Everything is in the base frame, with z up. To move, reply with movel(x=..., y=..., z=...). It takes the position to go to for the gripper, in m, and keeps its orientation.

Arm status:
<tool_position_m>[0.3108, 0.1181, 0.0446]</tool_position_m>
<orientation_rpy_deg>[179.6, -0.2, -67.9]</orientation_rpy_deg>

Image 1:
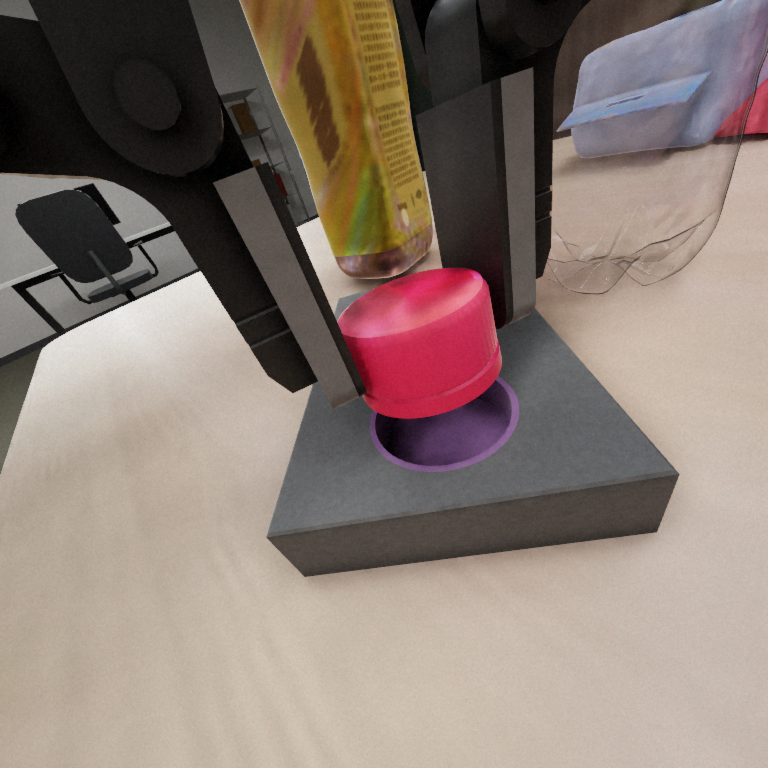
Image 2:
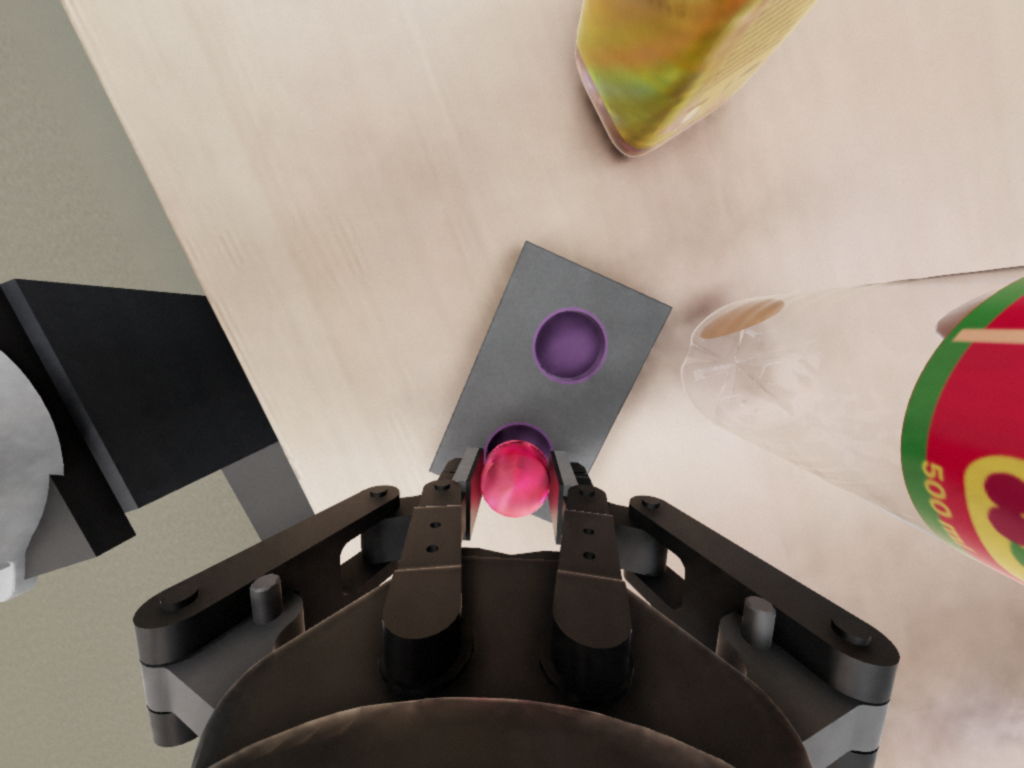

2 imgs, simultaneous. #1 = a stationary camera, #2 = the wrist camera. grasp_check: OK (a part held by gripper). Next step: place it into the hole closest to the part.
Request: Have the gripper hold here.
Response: movel(x=0.3108, y=0.1181, z=0.0446)
